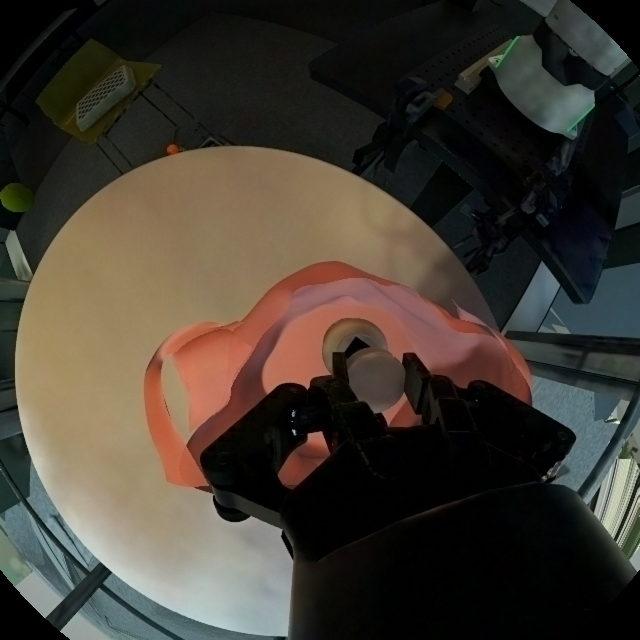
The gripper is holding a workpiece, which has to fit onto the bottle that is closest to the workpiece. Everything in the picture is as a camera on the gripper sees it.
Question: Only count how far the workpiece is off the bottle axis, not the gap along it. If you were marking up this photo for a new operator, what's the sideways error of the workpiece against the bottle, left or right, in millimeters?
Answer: Right, 3.6 mm

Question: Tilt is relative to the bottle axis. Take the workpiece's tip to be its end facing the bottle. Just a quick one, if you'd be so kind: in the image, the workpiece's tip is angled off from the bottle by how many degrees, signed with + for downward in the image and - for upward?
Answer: -9°

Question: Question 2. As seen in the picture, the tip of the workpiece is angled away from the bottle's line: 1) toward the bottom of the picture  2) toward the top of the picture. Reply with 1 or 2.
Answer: 2

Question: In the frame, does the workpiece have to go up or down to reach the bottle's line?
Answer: It has to go up in the frame.

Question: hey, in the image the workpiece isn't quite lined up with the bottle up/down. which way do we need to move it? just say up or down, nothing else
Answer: up
